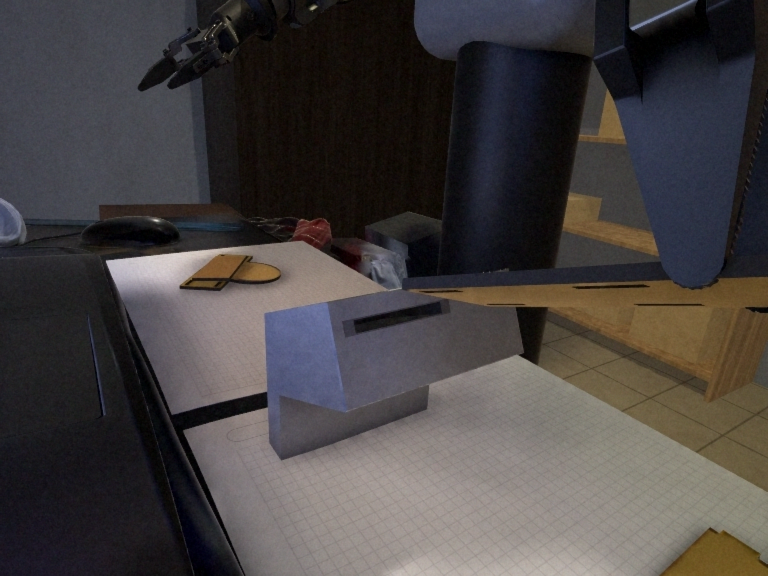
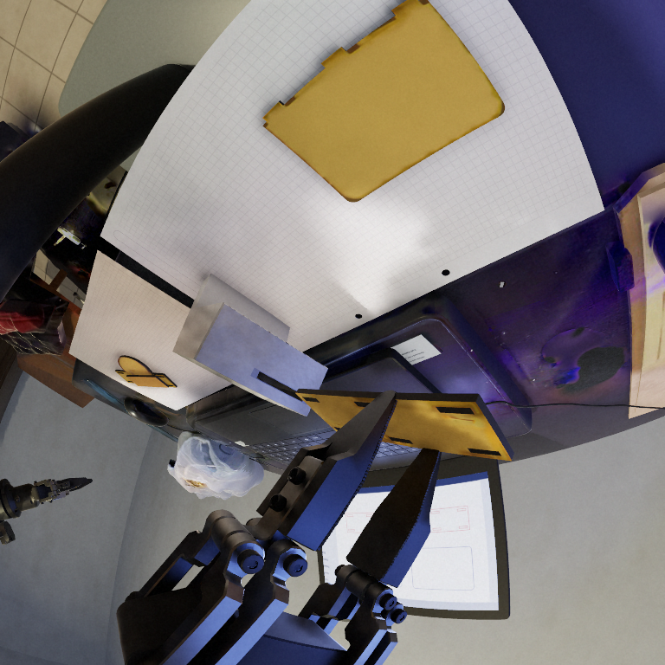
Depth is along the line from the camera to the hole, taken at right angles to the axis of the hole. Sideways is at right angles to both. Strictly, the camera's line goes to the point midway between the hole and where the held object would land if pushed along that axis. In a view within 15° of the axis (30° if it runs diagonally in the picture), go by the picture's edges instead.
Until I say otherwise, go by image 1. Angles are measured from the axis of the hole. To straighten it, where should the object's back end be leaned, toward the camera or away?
It should be leaned toward the camera.

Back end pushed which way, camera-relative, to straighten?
Toward the camera.

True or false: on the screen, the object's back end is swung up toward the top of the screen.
False

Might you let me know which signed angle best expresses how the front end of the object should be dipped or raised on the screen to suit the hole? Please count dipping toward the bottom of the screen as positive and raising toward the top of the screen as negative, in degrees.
+5°

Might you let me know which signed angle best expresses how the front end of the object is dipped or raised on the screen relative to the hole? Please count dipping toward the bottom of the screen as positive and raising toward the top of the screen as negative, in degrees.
-5°

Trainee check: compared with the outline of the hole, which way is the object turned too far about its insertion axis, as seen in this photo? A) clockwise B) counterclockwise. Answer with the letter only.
A

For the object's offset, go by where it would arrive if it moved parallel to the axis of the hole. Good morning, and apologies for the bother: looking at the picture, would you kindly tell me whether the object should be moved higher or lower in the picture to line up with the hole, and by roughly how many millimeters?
Lower, by 5 mm

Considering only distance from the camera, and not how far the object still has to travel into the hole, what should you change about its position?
Move it farther from the camera
